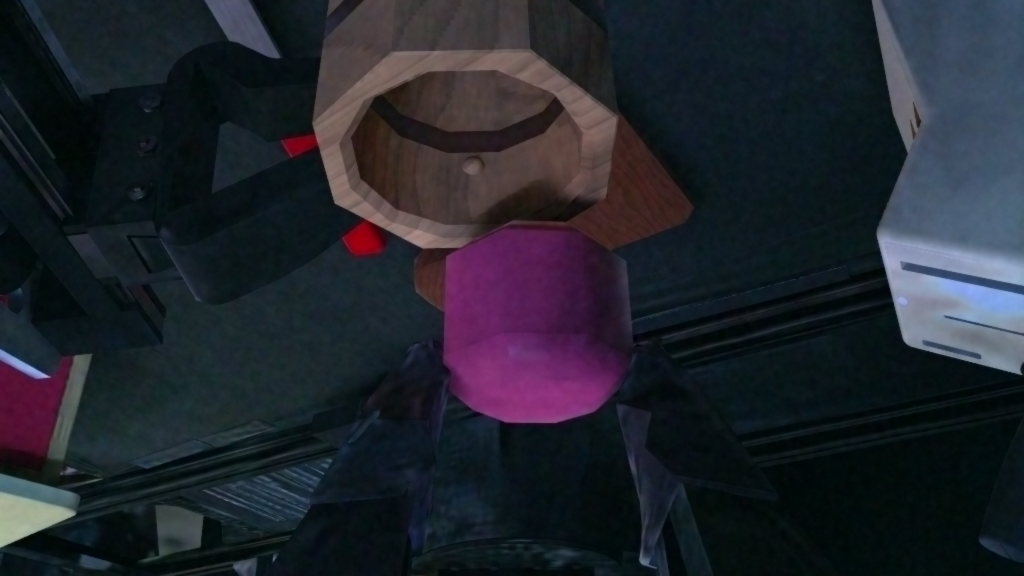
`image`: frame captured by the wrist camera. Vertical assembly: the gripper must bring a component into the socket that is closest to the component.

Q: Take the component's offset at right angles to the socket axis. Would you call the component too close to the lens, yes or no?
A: No
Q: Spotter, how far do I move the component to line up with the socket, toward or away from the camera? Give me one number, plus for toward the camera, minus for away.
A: +15.7 mm
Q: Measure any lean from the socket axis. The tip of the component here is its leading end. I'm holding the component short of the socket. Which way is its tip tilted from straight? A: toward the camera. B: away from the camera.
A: A
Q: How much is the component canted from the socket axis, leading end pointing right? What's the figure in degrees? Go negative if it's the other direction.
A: 1
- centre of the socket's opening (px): (469, 161)
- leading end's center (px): (532, 251)
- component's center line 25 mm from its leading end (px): (536, 401)
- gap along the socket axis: 5.2 mm
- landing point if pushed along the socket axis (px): (531, 225)
